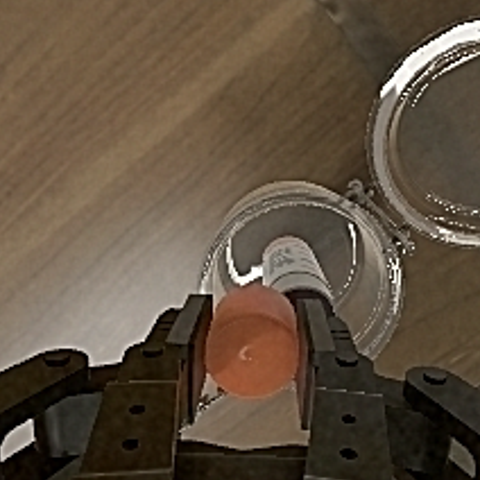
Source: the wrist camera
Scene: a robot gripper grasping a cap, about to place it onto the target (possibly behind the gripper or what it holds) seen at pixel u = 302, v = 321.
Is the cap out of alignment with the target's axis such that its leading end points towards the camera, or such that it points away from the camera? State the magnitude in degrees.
towards, 4°
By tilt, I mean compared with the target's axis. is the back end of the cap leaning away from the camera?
yes
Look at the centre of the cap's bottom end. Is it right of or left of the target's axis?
left
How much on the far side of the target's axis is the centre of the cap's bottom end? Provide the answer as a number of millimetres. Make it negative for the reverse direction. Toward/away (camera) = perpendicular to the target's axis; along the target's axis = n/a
-2.7
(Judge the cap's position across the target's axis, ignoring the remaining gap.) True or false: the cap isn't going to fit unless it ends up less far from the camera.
False
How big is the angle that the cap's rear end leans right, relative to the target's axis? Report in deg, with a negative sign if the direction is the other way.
-1
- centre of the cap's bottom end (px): (254, 323)
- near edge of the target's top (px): (299, 285)
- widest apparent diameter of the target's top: 75 px
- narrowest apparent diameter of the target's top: 70 px
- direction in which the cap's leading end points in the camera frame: [-0.02, -0.32, 0.95]
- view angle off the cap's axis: 23°
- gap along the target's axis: 5.3 mm
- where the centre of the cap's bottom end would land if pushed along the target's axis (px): (254, 318)
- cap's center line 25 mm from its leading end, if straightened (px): (253, 353)
